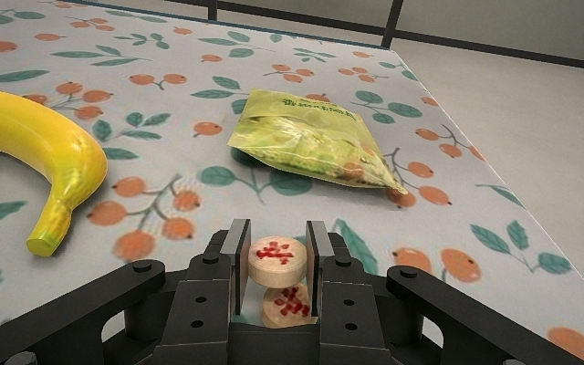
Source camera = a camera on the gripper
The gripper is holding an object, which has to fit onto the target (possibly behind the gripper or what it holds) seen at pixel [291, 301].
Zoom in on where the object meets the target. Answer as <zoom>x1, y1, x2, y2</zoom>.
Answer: <zoom>160, 195, 330, 365</zoom>
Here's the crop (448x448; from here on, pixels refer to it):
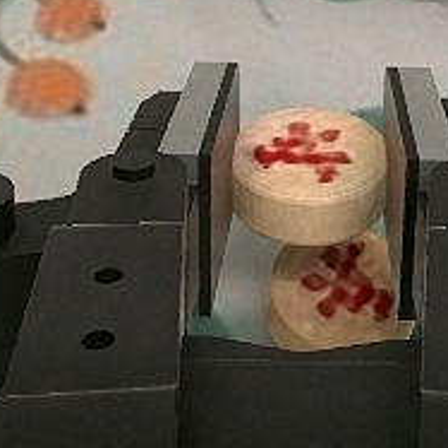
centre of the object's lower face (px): x=309, y=198
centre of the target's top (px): x=346, y=280
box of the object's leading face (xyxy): [229, 152, 387, 251]
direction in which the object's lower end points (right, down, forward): [-0.03, 0.91, 0.41]
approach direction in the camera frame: [-0.15, 0.81, 0.57]
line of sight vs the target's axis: 39°
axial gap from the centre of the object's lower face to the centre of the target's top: 14.4 mm
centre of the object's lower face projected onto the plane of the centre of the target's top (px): x=297, y=258
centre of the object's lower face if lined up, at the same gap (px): x=360, y=220
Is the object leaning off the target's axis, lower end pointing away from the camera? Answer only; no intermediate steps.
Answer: no
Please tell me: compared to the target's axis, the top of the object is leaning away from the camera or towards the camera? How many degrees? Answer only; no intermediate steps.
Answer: 10° away
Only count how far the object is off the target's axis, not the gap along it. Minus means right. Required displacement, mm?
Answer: -8.5 mm
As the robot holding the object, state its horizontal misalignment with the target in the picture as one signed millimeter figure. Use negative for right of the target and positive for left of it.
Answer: +8.5 mm
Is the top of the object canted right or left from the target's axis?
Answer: left
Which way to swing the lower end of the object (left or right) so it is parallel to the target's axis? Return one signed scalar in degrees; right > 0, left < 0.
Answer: -8
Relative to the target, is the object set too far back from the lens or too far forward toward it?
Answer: Too far back from the lens, 2.1 mm.
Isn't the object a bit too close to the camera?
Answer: No
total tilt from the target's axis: 13°
